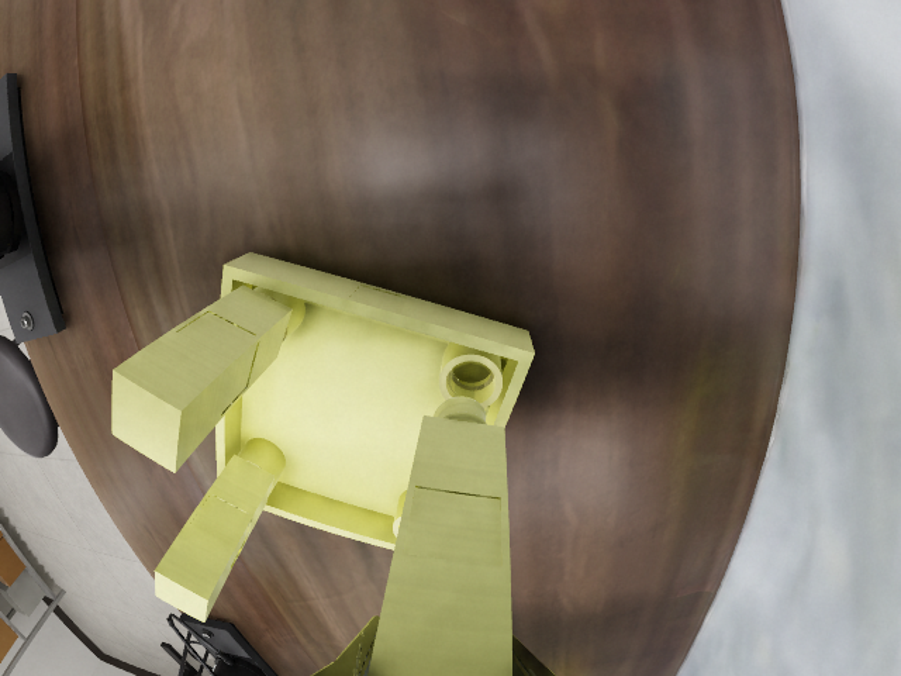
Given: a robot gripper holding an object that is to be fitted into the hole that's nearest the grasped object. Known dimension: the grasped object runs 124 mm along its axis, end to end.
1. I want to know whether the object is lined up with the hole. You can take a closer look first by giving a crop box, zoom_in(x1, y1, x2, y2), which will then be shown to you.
zoom_in(300, 230, 630, 560)
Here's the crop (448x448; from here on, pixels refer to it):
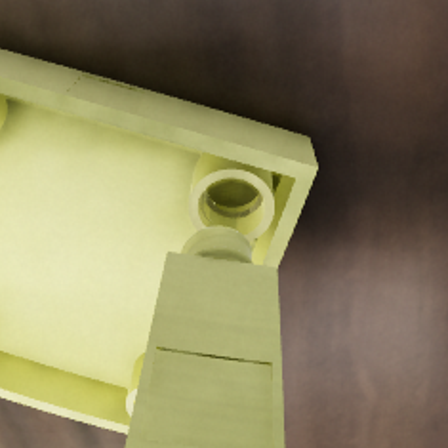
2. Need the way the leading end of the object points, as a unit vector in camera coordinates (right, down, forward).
[0.07, -0.41, 0.91]
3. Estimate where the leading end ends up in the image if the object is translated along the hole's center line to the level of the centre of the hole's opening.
(222, 200)
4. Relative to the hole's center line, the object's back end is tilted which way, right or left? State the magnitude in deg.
Left, 1 degree
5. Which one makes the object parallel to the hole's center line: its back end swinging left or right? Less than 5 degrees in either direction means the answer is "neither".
neither
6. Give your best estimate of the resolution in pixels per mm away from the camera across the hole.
2.4
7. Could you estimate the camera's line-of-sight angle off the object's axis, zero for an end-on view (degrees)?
34 degrees
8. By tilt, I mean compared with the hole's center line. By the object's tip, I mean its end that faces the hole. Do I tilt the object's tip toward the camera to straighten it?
No.
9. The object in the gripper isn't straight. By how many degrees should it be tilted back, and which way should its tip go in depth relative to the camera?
2°, tip away from the camera
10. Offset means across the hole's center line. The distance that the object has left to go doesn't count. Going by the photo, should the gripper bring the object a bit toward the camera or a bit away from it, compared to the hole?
A bit away from the camera, 3 mm.
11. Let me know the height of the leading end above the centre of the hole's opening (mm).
35 mm
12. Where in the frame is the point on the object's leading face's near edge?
(220, 223)
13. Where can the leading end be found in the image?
(219, 251)
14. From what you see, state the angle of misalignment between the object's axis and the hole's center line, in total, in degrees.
2 degrees
